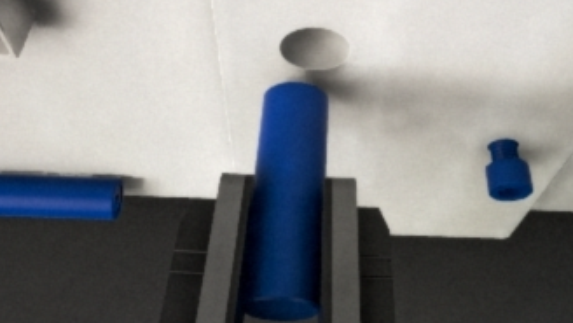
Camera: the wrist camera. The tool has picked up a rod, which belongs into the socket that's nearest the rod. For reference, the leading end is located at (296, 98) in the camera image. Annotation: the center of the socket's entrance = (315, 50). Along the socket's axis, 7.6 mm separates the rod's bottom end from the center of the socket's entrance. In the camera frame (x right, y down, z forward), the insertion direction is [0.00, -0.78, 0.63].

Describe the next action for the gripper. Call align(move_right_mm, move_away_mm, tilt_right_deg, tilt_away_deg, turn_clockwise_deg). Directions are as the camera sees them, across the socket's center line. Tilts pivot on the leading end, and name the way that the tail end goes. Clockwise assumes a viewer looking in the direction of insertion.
align(4.0, -10.3, 1, 0, 0)
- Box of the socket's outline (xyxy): [280, 28, 349, 69]
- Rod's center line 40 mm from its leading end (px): (283, 263)
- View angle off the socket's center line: 53°
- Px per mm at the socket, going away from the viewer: 2.5
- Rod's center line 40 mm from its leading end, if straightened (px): (285, 263)
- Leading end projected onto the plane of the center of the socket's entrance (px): (297, 73)
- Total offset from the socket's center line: 11 mm
